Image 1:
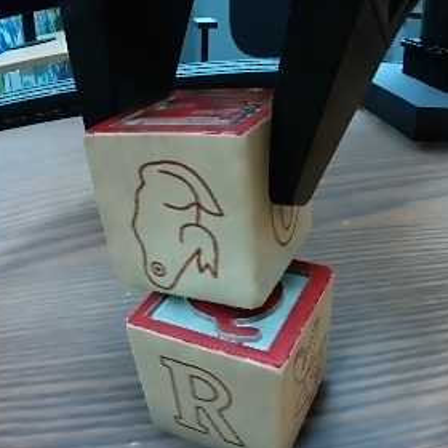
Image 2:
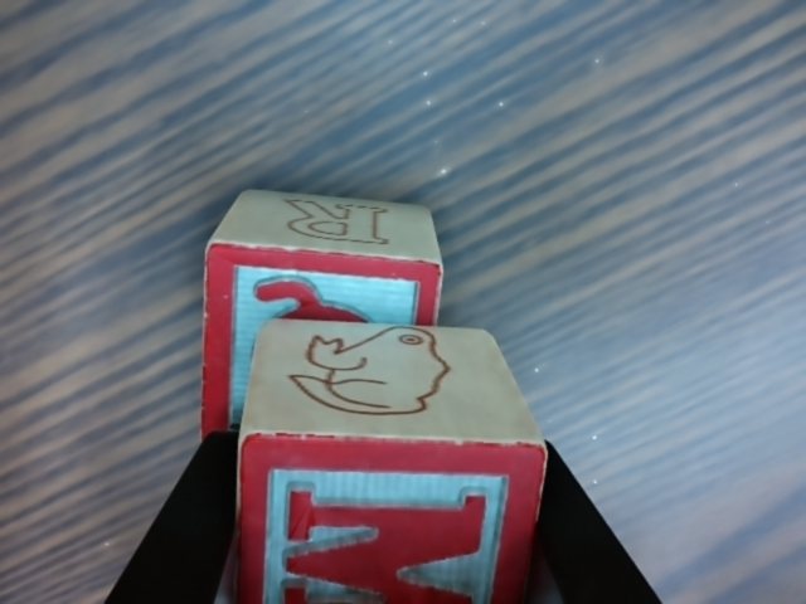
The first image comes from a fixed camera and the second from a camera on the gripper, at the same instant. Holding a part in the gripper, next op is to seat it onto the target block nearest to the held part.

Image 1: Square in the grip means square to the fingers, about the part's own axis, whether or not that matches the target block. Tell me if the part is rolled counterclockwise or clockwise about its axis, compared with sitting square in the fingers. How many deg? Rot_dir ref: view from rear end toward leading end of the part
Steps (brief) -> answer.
Across its leading end, its midline runs from (156, 245) to (289, 265)
Square in the fingers, that would run from (156, 246) to (290, 264)
So it's rolled about 1° clockwise
Answer: Clockwise, 1 degree
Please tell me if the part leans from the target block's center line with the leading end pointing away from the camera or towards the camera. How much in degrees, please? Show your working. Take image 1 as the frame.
If it were straight, the part would be seen about 58° from end-on
It's seen about 60° from end-on
Its rear end leans 60 - 58 = 2° away from the camera, so its leading end points towards the camera
Answer: Towards, 2 degrees
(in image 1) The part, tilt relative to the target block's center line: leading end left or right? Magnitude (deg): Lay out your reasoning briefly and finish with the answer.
Leading end at (218, 254)
20 mm back along its center line: (206, 159)
If it were straight, that would be at (212, 160)
The difference has a component of 6.5 px left
At about 5.62 px/mm, that's 6.5 / 5.62 = 1.2 mm
Its rear end leans asin(1.2 / 20) = 3° that way, so its leading end points right
Answer: Right, 3 degrees
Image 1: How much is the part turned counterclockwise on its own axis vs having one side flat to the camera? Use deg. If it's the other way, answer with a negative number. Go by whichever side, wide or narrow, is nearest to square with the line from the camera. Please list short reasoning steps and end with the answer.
Across its leading end, its midline runs from (156, 245) to (289, 265)
Square to the camera, that would run from (145, 265) to (292, 244)
So it's rolled about 31° clockwise
Answer: -31
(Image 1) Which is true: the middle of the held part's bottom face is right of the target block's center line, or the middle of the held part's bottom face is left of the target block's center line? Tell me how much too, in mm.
Left, 2.5 mm
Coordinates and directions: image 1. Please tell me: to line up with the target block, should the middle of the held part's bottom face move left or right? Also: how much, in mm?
Right, 2.5 mm
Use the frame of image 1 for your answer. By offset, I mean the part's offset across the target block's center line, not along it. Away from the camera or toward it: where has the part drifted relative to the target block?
Away from it
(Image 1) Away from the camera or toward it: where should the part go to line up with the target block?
Toward it
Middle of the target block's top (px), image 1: (234, 292)
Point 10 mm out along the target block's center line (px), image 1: (232, 245)
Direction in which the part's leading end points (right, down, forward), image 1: [0.04, 0.80, 0.60]
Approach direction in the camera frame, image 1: [-0.02, 0.78, 0.62]
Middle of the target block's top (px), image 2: (317, 360)
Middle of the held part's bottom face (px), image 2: (368, 427)
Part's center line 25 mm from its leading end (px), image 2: (381, 540)
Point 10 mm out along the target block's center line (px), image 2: (312, 393)
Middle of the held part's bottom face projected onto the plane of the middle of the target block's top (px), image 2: (368, 422)
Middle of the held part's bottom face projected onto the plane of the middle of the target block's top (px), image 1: (219, 260)
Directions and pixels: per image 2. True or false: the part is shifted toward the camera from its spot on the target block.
False
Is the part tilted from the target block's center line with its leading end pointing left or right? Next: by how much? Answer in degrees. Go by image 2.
Left, 4 degrees
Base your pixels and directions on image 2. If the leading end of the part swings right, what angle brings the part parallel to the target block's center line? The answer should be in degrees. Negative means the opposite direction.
4
